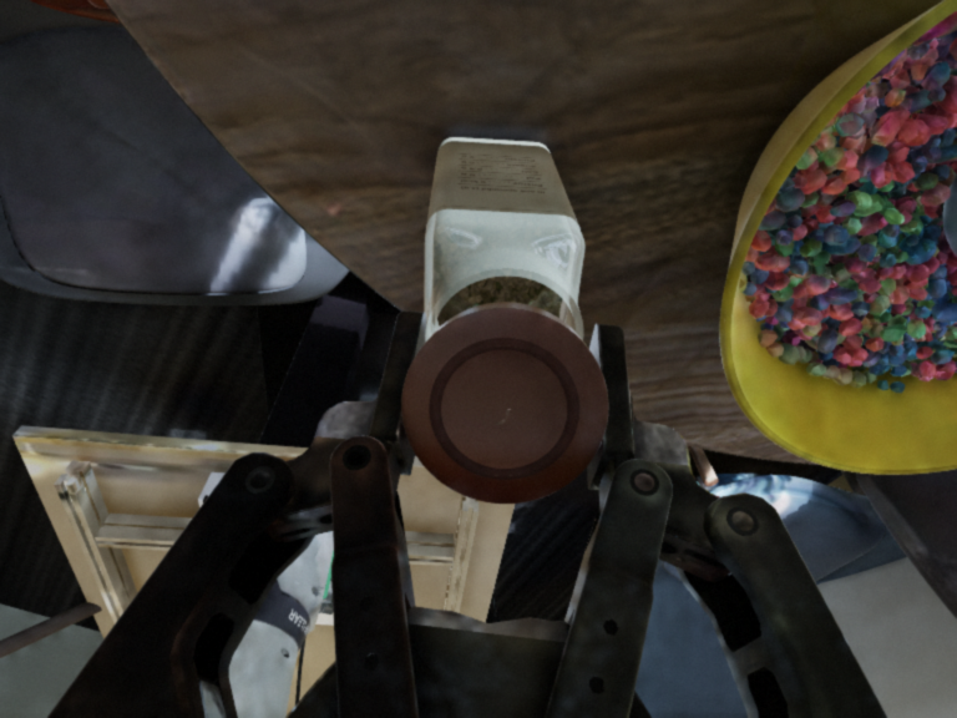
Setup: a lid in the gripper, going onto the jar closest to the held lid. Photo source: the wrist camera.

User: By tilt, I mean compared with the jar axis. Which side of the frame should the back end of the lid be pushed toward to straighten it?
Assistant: Right
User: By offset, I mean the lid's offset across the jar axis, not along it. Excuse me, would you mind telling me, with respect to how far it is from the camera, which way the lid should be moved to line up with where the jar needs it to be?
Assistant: Nearer the camera
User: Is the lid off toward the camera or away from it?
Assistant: away
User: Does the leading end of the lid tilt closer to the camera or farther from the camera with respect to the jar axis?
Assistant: Farther
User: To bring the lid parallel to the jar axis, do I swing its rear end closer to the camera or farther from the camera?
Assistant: Farther
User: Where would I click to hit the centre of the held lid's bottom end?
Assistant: (504, 394)
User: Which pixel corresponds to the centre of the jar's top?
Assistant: (504, 339)
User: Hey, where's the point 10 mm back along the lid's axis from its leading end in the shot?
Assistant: (503, 407)
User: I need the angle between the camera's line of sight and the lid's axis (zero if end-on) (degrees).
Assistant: 17°
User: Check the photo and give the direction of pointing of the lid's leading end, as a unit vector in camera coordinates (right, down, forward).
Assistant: [0.06, -0.22, 0.97]
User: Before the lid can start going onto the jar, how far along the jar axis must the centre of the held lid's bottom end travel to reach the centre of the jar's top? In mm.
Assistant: 11.3 mm
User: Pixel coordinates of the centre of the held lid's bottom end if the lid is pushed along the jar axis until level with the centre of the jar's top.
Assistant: (502, 366)
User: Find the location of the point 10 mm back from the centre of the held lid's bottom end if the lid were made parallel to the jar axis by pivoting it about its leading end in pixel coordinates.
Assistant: (506, 423)
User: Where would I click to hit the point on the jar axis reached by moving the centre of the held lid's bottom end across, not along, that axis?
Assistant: (506, 367)
